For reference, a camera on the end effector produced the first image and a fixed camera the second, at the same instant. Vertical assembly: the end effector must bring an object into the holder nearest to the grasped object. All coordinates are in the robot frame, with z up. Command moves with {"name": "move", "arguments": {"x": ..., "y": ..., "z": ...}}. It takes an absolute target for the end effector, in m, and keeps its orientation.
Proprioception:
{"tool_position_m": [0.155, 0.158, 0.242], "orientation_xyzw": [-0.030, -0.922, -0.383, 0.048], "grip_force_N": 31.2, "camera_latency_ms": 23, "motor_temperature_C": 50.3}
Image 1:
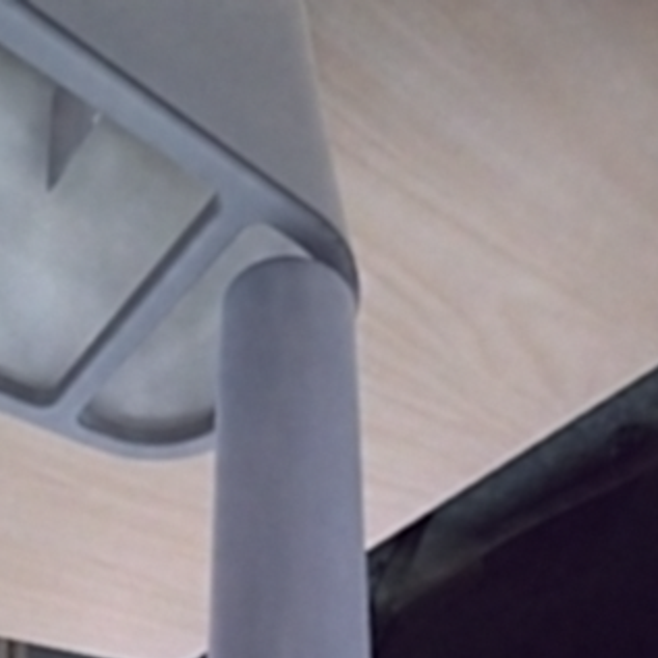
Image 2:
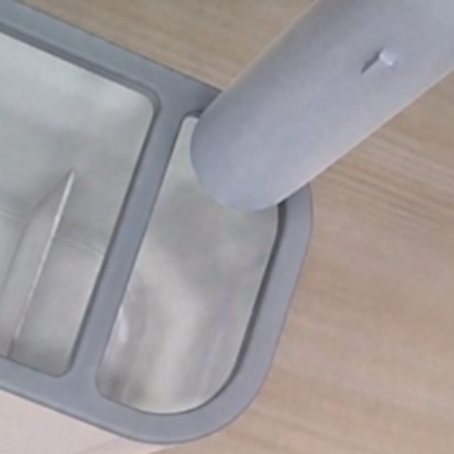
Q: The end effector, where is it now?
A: [0.155, 0.158, 0.242]

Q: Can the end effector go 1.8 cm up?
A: {"name": "move", "arguments": {"x": 0.155, "y": 0.158, "z": 0.260}}

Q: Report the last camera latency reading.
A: 23 ms
